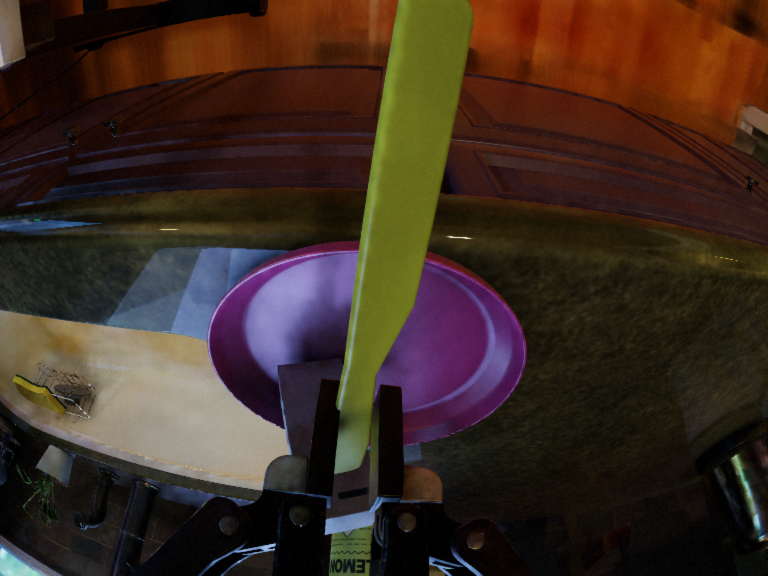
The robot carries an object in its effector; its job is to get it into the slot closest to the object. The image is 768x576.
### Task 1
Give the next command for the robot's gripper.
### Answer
Shift the object 7.8 mm right and 1.7 mm towards the camera. Then guide it straight in.
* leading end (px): [344, 469]
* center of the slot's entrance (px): [354, 493]
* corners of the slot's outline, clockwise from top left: [337, 493], [369, 486], [371, 493], [339, 499]
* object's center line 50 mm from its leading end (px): [353, 421]
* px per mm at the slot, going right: 2.0
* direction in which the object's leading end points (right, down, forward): [-0.15, 0.73, 0.67]
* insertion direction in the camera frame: [-0.17, 0.74, 0.65]
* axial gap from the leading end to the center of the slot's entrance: 25.2 mm
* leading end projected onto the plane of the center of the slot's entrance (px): [340, 485]
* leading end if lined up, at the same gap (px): [360, 477]
